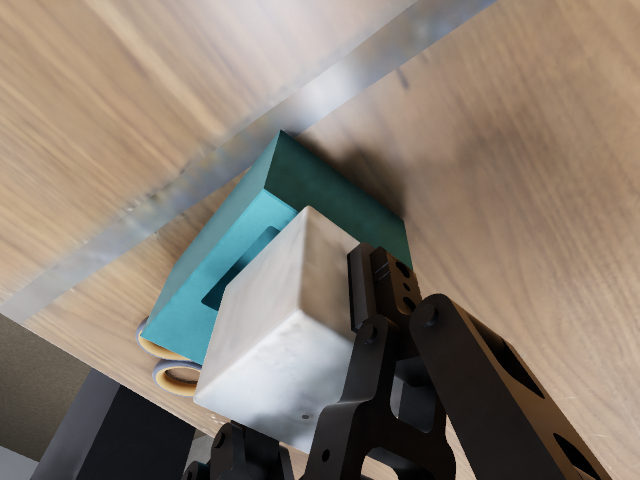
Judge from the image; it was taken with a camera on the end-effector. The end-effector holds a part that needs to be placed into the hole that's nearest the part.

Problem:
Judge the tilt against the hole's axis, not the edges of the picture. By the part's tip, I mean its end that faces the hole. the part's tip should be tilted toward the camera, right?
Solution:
yes
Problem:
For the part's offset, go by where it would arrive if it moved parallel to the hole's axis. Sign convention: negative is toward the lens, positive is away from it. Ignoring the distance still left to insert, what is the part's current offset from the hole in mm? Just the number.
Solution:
-18.6
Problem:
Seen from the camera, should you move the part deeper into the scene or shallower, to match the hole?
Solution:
Deeper
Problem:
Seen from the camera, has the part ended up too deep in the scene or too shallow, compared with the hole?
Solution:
Too shallow
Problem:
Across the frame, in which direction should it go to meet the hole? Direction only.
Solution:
left
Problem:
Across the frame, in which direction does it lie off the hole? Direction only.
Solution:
right
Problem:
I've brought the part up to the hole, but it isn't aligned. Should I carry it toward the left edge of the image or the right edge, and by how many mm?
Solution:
The left edge, 11.9 mm
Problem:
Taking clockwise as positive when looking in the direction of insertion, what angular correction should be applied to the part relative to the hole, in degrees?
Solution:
-2.3°
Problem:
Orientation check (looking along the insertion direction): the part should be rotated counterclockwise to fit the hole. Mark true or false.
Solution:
True
